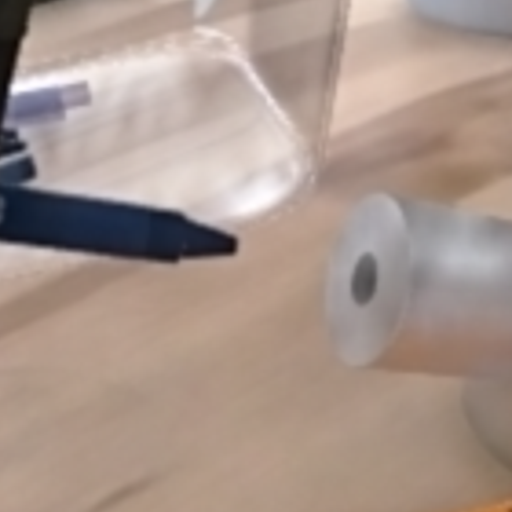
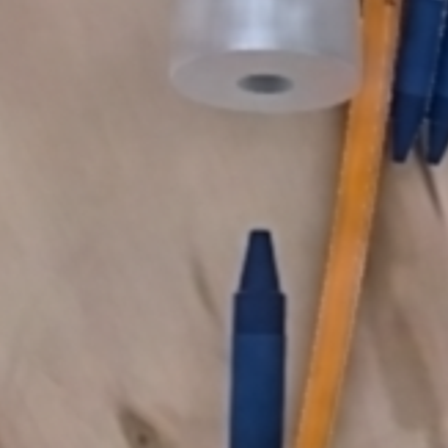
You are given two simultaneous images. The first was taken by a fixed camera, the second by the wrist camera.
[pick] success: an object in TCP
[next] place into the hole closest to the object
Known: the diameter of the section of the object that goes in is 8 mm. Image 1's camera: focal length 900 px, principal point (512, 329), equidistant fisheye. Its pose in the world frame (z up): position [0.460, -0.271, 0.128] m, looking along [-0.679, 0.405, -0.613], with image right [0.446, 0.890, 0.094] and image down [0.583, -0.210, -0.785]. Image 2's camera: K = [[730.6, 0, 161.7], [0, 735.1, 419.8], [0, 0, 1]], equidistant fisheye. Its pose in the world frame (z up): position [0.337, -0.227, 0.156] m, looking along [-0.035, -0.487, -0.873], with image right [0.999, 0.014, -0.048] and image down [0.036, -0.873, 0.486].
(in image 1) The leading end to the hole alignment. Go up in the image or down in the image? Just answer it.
down

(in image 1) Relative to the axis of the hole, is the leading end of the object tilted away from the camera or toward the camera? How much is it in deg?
away, 1 deg
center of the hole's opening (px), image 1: (364, 279)
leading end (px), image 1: (236, 246)
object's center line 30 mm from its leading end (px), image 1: (41, 218)
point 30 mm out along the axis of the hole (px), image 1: (187, 252)
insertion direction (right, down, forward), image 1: [0.79, 0.11, 0.61]
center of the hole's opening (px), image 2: (265, 84)
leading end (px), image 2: (260, 229)
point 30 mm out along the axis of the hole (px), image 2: (262, 281)
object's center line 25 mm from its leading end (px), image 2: (257, 404)
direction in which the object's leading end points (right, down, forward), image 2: [0.01, -0.99, -0.12]
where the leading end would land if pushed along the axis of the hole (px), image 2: (262, 79)
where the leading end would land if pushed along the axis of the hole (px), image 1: (367, 267)
